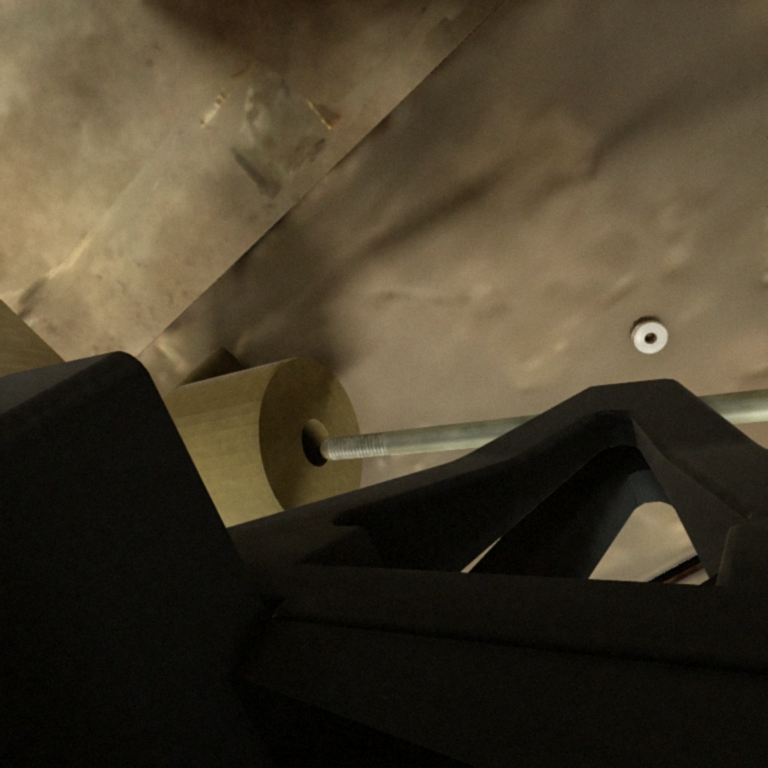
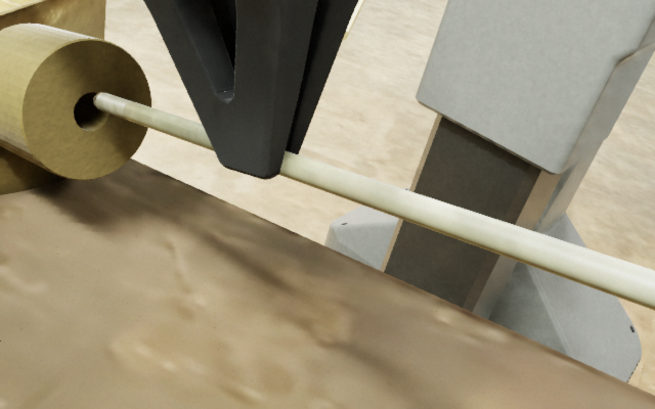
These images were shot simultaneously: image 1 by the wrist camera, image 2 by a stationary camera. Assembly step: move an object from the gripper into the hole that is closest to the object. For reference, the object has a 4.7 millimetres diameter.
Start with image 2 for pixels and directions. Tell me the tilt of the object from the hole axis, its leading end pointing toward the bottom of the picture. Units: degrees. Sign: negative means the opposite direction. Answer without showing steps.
+0.2

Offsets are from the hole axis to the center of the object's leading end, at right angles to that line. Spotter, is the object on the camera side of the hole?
Yes

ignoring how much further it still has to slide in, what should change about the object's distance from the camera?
make it farther

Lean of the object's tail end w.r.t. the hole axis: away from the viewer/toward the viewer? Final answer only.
Toward

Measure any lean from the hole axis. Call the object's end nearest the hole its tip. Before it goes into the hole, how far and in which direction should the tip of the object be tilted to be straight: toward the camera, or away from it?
2.8° toward the camera

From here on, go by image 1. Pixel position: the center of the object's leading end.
(323, 449)

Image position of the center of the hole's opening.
(316, 442)

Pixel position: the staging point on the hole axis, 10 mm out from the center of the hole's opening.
(355, 436)

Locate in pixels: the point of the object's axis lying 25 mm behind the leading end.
(432, 438)

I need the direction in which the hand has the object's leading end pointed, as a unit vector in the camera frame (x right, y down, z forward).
[-0.86, 0.13, 0.49]

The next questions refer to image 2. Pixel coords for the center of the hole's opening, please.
(92, 111)

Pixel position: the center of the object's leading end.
(98, 99)

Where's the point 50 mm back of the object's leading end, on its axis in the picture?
(218, 140)

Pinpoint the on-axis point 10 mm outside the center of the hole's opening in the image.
(113, 119)

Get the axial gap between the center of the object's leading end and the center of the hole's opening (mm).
3.9 mm

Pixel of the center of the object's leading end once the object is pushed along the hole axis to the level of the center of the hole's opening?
(90, 97)

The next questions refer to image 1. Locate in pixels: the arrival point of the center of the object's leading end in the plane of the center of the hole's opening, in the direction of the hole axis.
(307, 452)
